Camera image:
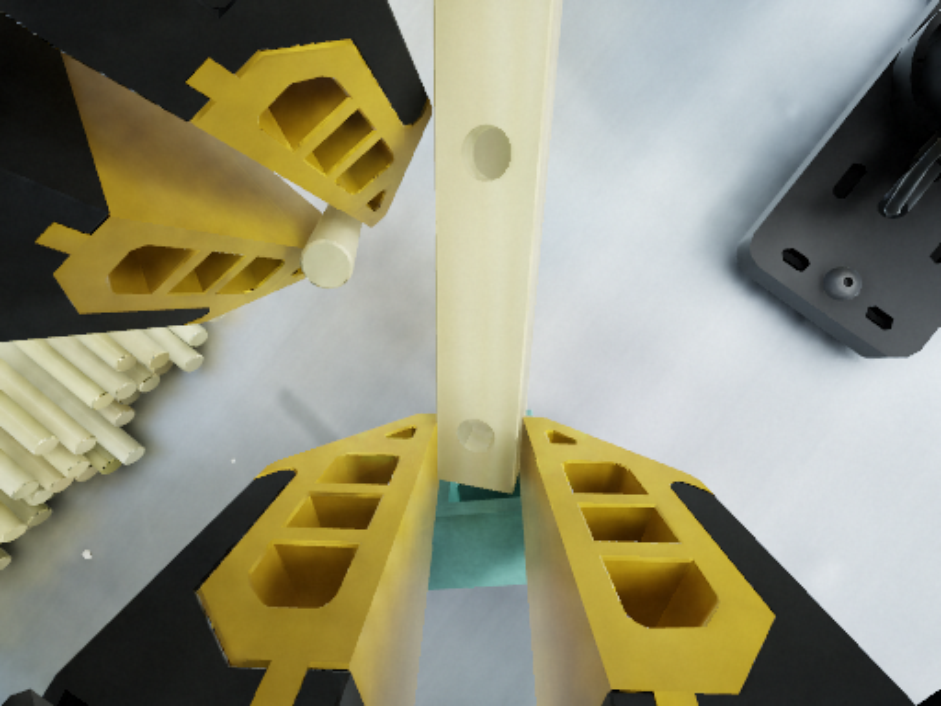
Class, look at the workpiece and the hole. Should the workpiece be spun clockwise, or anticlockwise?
anticlockwise

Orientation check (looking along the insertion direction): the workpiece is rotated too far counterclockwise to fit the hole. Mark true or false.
False

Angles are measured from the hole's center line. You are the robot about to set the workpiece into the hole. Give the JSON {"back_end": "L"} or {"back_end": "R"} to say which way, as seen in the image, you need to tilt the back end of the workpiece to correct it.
{"back_end": "L"}

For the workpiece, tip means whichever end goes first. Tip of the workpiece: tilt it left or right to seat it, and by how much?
Right by 9.1°

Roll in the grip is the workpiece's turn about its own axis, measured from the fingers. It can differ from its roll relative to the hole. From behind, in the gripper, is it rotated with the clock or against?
with

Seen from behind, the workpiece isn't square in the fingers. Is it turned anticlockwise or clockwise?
clockwise

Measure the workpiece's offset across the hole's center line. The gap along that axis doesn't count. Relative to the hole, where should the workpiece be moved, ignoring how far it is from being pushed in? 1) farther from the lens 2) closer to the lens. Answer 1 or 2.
1

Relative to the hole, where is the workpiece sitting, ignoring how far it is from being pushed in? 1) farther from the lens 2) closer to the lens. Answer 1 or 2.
2
